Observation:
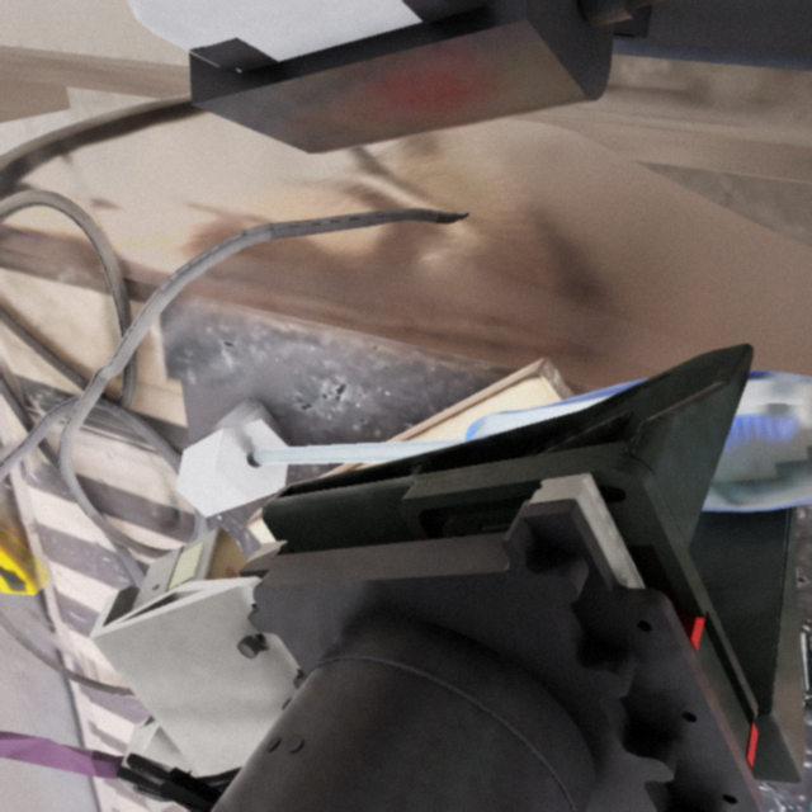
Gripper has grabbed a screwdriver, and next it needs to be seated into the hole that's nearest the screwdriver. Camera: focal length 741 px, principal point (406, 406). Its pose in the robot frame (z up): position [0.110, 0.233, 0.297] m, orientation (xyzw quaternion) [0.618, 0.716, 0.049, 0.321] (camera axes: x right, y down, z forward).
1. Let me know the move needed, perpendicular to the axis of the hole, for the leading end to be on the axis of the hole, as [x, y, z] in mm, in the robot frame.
[0.2, 0.1, 0.3]
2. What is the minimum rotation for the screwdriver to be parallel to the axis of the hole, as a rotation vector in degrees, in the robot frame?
[-2, -5, 10]
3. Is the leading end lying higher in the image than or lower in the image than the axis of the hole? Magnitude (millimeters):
higher, 0.2 mm
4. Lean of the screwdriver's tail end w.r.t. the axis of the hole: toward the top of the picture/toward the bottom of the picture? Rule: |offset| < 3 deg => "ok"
down
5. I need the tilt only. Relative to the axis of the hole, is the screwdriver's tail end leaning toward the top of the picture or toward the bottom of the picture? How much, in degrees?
down, 12 deg
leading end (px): (258, 456)
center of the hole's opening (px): (255, 458)
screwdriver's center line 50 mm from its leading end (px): (323, 453)
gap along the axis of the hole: 3.4 mm
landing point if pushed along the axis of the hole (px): (255, 458)
